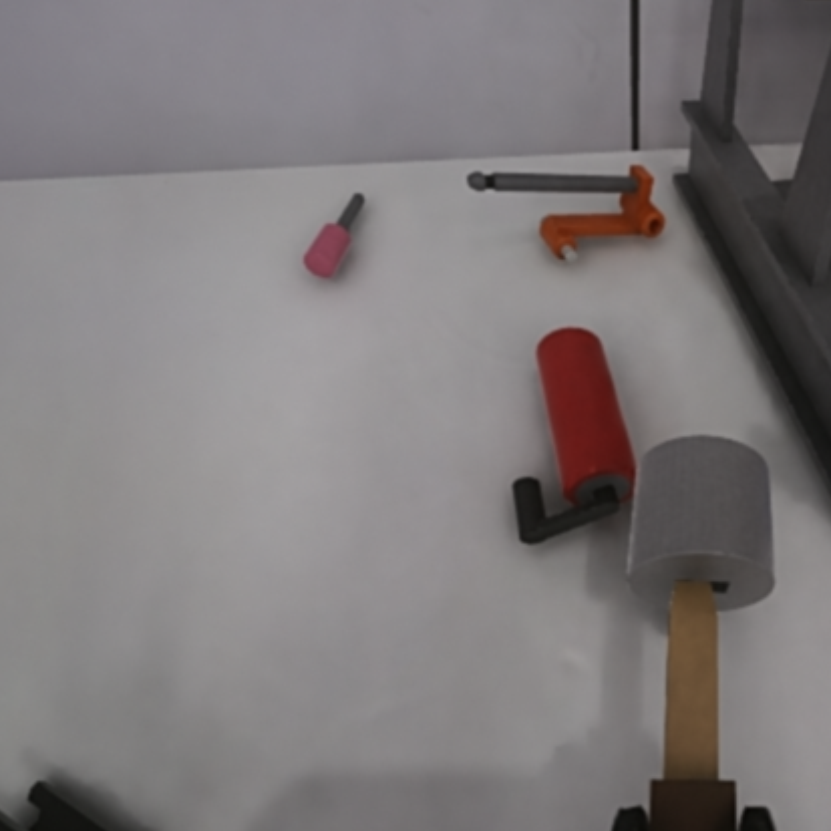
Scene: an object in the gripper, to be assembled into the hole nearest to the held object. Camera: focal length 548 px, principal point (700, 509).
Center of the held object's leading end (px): (692, 581)
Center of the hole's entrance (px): (701, 586)
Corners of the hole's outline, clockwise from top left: (674, 579), (730, 582), (726, 593), (673, 590)
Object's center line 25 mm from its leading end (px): (691, 683)
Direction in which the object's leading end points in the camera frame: [0.01, -0.90, 0.45]
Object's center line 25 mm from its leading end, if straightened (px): (690, 681)
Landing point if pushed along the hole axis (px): (693, 574)
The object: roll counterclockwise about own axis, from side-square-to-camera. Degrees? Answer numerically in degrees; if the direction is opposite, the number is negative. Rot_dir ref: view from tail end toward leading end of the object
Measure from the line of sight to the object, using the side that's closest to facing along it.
-7
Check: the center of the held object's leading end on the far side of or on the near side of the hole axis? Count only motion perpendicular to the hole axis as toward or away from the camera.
Near side
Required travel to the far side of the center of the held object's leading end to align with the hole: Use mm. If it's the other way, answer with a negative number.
+7.9
